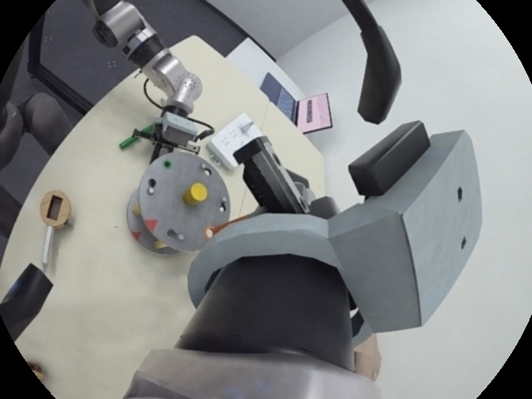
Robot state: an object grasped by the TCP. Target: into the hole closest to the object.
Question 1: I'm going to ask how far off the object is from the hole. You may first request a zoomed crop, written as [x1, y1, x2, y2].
[170, 180, 270, 280]
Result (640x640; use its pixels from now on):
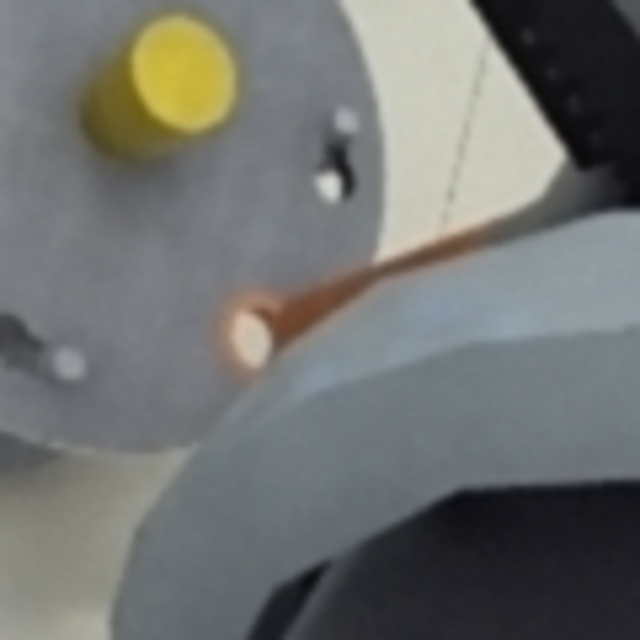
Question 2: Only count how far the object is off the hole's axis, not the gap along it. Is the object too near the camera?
Yes
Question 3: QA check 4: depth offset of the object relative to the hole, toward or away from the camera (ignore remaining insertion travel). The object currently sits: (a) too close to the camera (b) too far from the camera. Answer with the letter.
a
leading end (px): (292, 329)
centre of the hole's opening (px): (258, 336)
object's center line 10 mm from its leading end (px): (320, 319)
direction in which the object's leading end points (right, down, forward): [-0.71, 0.30, 0.64]
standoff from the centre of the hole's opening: 1.96 cm
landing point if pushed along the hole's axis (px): (242, 343)
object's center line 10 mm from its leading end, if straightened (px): (320, 321)
